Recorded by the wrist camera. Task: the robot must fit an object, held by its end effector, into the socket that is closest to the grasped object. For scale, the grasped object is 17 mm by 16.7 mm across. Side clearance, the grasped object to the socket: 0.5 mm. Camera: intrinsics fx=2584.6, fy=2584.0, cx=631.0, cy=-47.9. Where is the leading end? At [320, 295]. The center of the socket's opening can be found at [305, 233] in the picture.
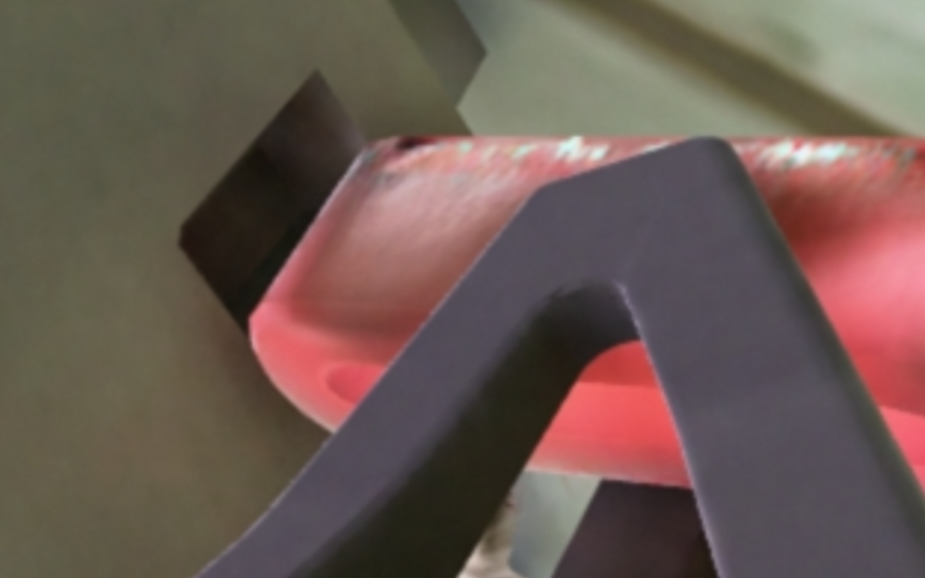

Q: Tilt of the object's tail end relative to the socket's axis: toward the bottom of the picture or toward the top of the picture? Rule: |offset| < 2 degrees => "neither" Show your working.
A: Leading end at [320, 295]
50 mm back along its center line: [885, 326]
If it were straight, that would be at [849, 407]
The difference has a component of 86.8 px toward the top of the picture
At about 16.11 px/mm, that's 86.8 / 16.11 = 5.4 mm
Its tail end leans asin(5.4 / 50) = 6° that way, so its leading end points toward the bottom of the picture
Answer: Up

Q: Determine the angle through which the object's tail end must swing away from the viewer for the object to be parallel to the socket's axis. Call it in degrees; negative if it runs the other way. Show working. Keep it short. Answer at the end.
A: If it were straight, the object would be seen about 42° from end-on
It's seen about 45° from end-on
Its tail end leans 45 - 42 = 3° away from the viewer, so its leading end points toward the viewer
Answer: -3

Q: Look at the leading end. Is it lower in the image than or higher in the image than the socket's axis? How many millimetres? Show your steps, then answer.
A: Leading end at [320, 295], socket at [305, 233]
Gap along the axis ≈ 2.7 mm
Pushed straight in, it lands at [297, 290]
Its miss has a component of 57.5 px toward the bottom of the picture
Scale that way ≈ 13.31 px/mm
Offset = 57.5 / 13.31 = 4.3 mm
Answer: 4.3 mm lower

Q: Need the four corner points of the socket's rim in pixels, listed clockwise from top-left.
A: [317, 67], [426, 231], [293, 399], [171, 236]

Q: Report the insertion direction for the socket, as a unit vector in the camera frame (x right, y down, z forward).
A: [-0.74, -0.05, 0.67]

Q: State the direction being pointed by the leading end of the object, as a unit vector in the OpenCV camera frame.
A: [-0.79, 0.04, 0.61]
